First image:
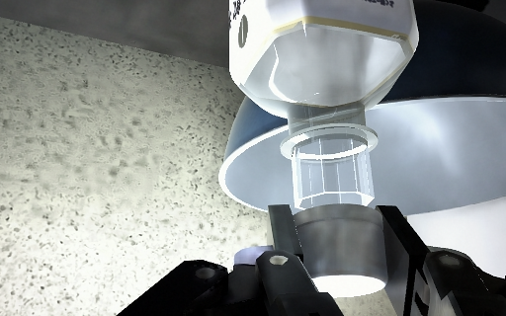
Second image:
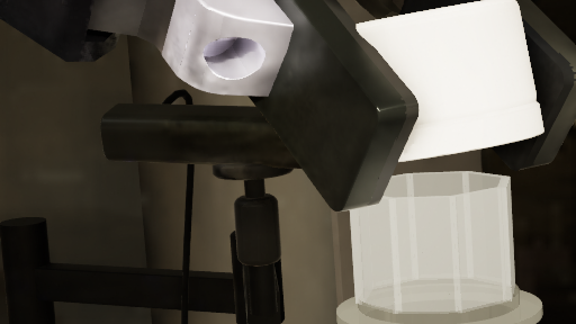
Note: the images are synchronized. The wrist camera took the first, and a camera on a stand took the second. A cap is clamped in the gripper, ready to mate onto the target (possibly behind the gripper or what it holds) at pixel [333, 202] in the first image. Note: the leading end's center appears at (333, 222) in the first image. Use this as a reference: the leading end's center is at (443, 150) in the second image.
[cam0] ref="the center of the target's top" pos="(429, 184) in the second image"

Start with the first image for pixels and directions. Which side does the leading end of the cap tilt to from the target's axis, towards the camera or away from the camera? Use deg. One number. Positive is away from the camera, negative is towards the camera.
9
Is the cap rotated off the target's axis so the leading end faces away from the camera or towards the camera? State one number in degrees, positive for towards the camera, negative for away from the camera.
-9
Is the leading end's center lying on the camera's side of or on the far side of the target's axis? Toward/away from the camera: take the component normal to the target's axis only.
Far side
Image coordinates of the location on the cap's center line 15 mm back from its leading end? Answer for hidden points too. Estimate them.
(337, 266)
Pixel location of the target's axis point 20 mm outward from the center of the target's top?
(338, 264)
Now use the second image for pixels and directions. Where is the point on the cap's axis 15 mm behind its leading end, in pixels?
(427, 55)
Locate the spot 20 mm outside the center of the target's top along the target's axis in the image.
(423, 58)
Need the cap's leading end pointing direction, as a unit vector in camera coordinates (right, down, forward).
[0.17, 0.98, 0.04]
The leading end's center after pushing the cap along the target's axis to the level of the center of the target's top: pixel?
(445, 185)
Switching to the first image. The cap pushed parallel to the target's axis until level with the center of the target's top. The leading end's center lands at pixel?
(332, 205)
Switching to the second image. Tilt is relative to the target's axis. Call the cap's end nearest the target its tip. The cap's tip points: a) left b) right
b
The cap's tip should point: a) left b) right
a
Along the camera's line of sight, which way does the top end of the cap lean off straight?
Away from the camera
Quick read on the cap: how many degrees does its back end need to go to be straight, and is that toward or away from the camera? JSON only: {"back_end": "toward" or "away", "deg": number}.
{"back_end": "toward", "deg": 6}
